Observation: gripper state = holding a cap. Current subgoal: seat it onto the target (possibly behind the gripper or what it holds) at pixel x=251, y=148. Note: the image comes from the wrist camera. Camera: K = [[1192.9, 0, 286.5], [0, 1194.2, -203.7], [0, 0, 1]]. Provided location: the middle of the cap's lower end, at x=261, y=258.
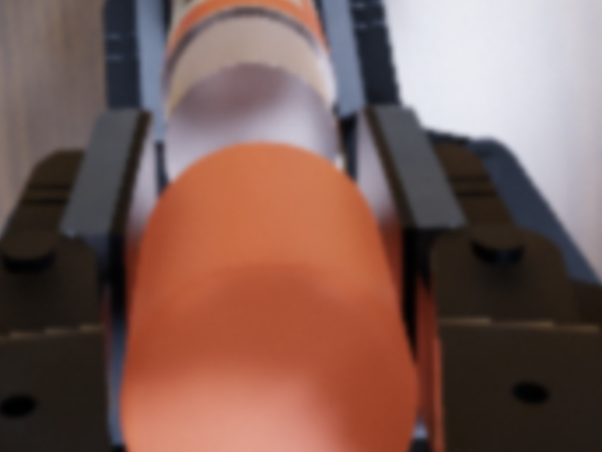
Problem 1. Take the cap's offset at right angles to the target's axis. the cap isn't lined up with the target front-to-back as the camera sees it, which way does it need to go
forward, toward the camera

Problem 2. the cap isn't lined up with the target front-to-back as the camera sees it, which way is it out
back, away from the camera

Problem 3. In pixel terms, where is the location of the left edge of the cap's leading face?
x=140, y=267

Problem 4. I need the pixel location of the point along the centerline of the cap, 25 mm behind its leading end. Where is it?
x=268, y=386

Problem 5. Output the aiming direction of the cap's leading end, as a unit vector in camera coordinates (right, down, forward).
[-0.05, -0.08, 1.00]

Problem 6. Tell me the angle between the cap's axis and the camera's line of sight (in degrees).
26 degrees

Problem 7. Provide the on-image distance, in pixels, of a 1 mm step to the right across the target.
7.4

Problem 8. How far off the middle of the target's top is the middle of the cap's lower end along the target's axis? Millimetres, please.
28.5 mm

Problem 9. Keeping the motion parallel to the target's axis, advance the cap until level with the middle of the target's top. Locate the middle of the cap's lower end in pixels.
x=255, y=161

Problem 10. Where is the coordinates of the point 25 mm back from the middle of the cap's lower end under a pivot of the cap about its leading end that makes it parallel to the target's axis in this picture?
x=269, y=386
